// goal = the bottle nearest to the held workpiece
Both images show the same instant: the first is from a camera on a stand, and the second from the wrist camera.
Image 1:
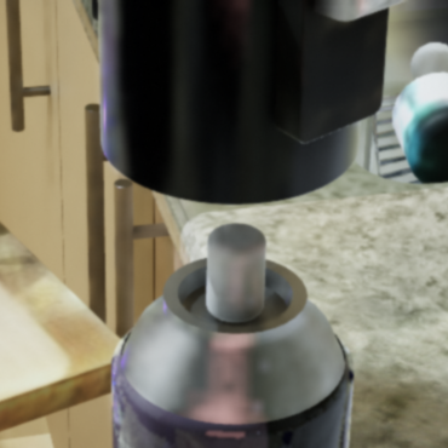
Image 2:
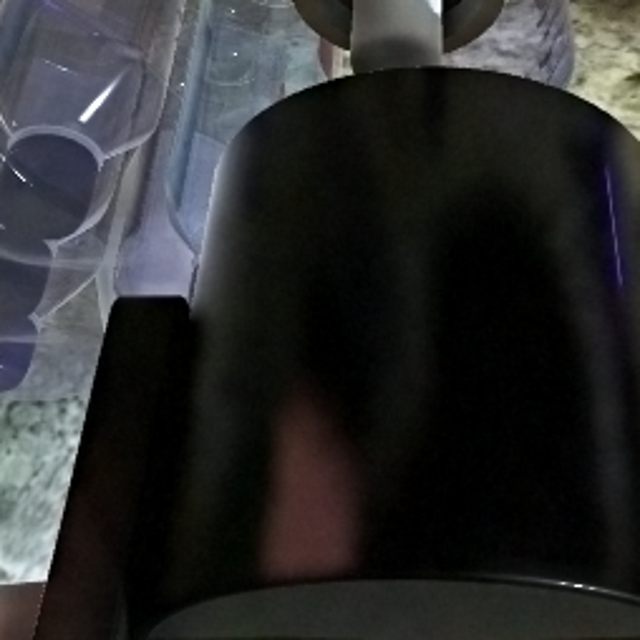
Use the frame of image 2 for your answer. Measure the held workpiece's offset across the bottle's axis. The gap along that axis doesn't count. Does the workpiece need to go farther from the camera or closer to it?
Closer to the camera, by 1.5 mm.
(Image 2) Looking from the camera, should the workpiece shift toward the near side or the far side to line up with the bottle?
Near side
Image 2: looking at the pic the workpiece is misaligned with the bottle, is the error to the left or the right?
to the right
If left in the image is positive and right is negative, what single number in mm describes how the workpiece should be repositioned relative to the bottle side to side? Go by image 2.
+4.9 mm
